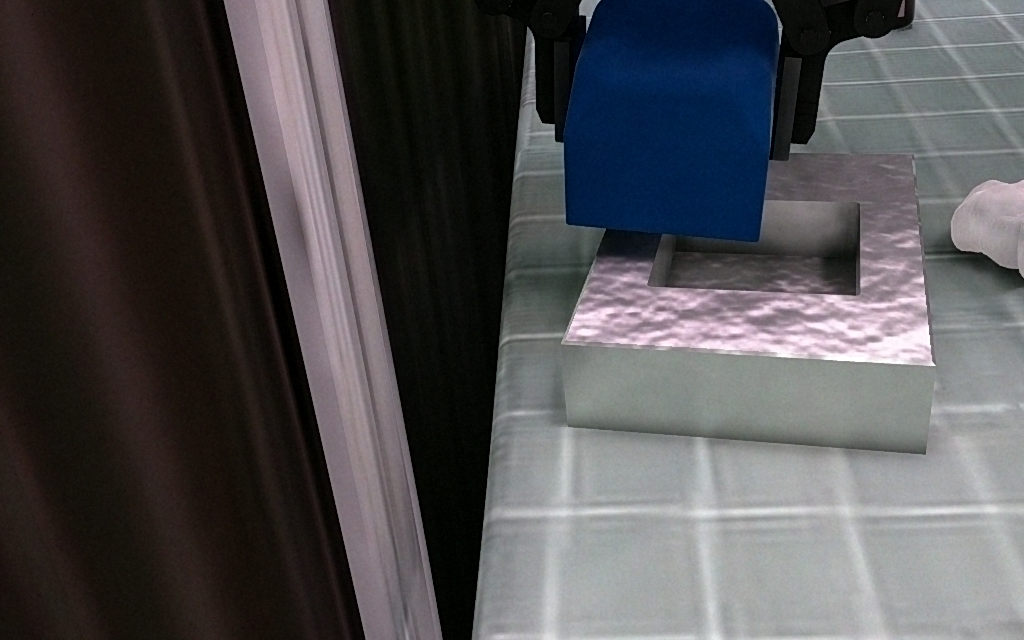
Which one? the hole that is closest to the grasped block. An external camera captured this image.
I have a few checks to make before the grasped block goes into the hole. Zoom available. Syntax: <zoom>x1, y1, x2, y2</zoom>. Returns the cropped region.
<zoom>430, 0, 980, 550</zoom>
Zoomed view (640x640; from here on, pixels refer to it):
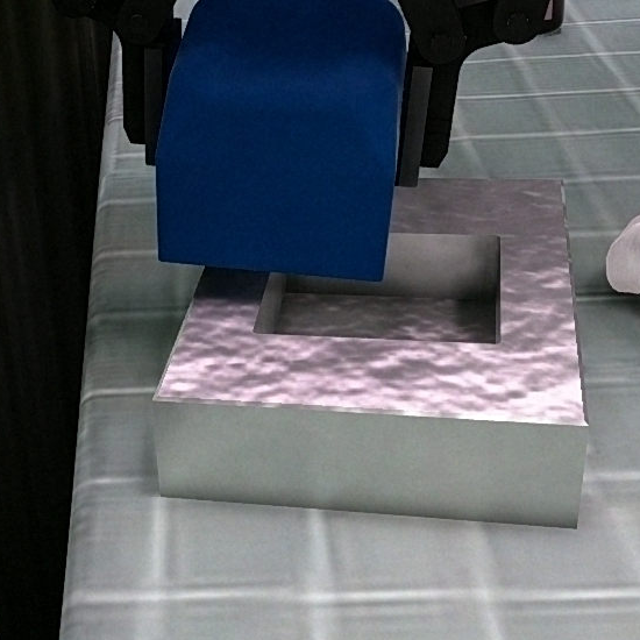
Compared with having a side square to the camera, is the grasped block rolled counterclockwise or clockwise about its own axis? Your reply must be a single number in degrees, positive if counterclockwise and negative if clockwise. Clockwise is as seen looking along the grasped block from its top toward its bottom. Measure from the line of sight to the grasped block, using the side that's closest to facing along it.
-5
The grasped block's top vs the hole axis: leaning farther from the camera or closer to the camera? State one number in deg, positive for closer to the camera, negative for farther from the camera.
12
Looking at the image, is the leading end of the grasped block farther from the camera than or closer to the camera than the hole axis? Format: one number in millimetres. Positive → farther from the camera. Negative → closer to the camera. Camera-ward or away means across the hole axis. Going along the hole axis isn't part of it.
17.1
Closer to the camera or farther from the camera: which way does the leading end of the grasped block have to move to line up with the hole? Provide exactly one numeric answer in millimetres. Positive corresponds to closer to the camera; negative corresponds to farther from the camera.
17.1
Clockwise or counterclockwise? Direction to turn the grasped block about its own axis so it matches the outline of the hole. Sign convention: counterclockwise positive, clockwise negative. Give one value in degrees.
-1
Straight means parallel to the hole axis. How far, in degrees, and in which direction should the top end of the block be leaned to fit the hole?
4° to the left
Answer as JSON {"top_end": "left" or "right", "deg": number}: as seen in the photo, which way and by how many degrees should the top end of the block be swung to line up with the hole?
{"top_end": "left", "deg": 4}
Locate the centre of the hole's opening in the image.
x=381, y=282
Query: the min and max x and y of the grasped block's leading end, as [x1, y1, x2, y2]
[157, 137, 395, 282]
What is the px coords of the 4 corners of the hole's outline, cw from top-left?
x=283, y=230, x=500, y=235, x=501, y=344, x=251, y=333
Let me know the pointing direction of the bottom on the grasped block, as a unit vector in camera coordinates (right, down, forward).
[0.06, 0.72, 0.69]
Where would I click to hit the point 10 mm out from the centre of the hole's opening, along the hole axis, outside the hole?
x=382, y=251
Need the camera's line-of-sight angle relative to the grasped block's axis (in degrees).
54
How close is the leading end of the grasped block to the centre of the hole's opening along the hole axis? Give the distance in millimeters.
17.4 mm
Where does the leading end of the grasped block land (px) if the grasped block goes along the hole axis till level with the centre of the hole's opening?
x=282, y=257
